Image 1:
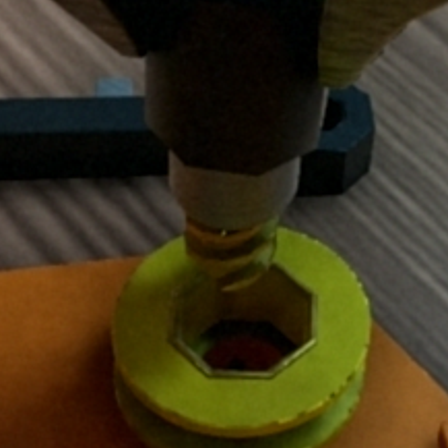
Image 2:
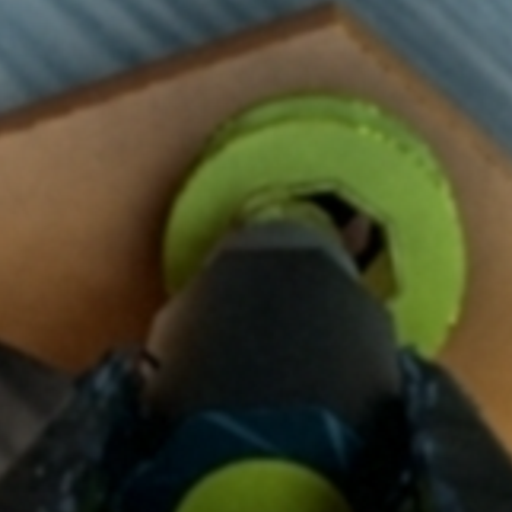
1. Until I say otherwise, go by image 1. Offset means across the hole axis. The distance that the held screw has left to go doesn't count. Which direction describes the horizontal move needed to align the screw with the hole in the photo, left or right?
Right
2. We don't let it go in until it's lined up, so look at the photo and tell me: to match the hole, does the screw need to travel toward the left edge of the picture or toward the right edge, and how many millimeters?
Toward the right edge, 2 mm
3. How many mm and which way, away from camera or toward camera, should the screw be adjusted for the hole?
6 mm toward the camera.
